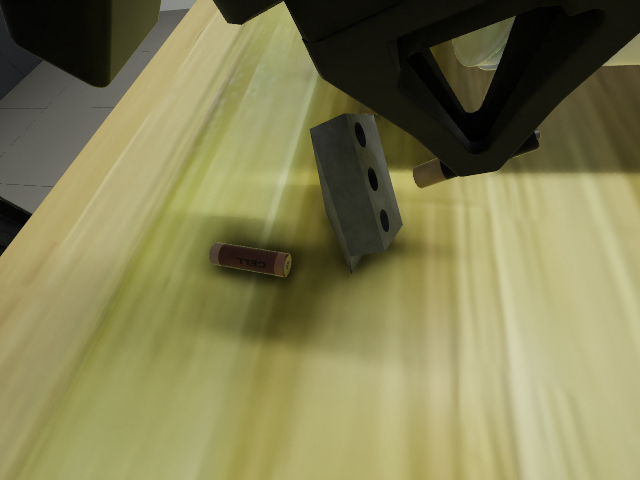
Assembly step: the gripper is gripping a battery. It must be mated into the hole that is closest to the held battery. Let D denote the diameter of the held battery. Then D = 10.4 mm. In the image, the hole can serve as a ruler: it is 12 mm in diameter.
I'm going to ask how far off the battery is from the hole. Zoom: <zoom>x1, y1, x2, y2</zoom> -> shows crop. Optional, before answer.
<zoom>340, 120, 480, 260</zoom>
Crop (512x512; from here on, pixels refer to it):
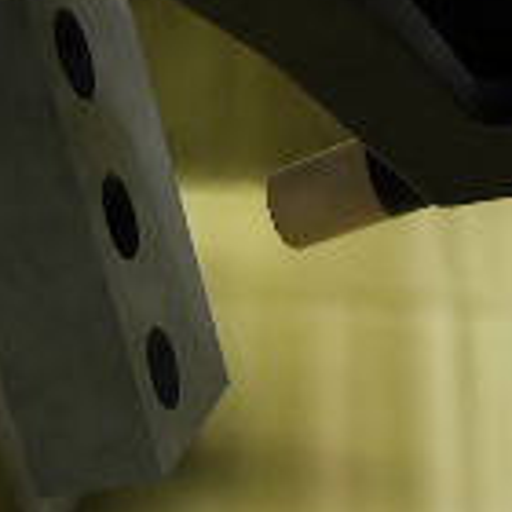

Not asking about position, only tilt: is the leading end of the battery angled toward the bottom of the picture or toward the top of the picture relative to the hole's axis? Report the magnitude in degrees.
down, 5 degrees

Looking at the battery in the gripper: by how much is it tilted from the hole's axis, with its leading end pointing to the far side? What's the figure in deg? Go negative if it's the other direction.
+9

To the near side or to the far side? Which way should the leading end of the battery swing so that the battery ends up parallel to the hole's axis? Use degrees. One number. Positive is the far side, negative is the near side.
-9
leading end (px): [283, 212]
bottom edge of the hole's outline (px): [131, 260]
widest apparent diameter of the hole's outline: 91 px
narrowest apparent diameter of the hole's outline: 30 px
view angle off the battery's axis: 70 degrees
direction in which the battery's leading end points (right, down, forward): [-0.72, 0.20, 0.67]
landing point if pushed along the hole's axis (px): [130, 253]
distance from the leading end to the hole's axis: 5.1 mm
